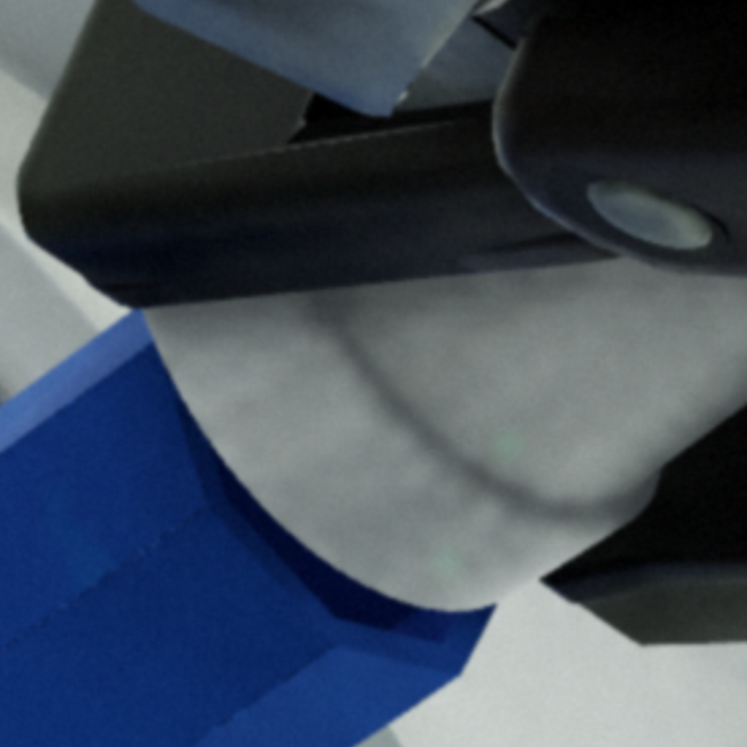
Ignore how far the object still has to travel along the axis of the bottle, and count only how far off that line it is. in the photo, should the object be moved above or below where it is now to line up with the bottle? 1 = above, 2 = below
2
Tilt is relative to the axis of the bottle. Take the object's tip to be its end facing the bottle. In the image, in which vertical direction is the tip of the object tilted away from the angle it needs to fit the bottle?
Up
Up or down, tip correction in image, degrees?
Down 2°
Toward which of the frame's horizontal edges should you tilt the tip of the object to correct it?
Toward the bottom edge
